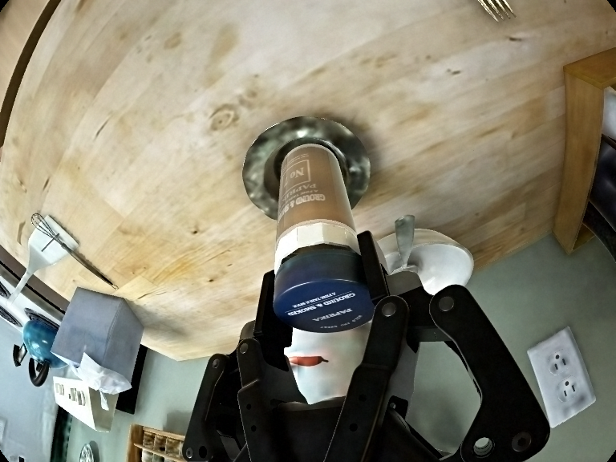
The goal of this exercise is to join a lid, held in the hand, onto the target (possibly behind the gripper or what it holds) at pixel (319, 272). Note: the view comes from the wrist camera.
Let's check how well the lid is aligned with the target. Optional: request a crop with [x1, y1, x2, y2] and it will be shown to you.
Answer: [220, 200, 380, 360]
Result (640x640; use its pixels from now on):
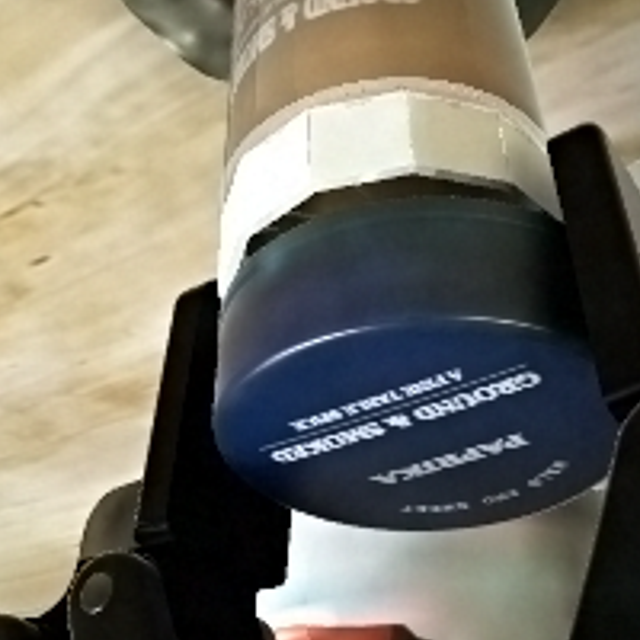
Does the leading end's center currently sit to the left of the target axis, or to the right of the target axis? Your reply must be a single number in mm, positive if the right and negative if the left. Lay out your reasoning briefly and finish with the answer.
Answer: Leading end at (427, 335), target at (399, 290)
Gap along the axis ≈ 5.9 mm
Pushed straight on, it lands at (423, 297)
Its miss has a component of 22.6 px to the right
Scale that way ≈ 7.83 px/mm
Offset = 22.6 / 7.83 = 2.9 mm
So: 2.9
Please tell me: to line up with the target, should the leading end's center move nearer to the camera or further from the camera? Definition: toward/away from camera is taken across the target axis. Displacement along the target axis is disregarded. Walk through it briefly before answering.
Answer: Leading end at (427, 335), target at (399, 290)
Gap along the axis ≈ 5.9 mm
Pushed straight on, it lands at (423, 297)
Its miss has a component of 9.4 px further from the camera
Scale that way ≈ 4.69 px/mm
Offset = 9.4 / 4.69 = 2.0 mm
So: Nearer
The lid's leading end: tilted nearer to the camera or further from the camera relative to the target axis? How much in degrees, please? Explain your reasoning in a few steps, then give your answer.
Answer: If it were straight, the lid would be seen about 55° from end-on
It's seen about 55° from end-on
Its tail end leans 55 - 55 = 0°
So: 0°
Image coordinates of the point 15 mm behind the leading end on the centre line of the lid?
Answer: (430, 439)
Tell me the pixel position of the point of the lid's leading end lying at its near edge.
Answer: (414, 195)
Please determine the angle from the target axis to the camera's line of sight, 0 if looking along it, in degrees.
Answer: 53°
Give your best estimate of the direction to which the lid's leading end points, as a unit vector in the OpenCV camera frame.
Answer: [0.02, -0.69, 0.73]
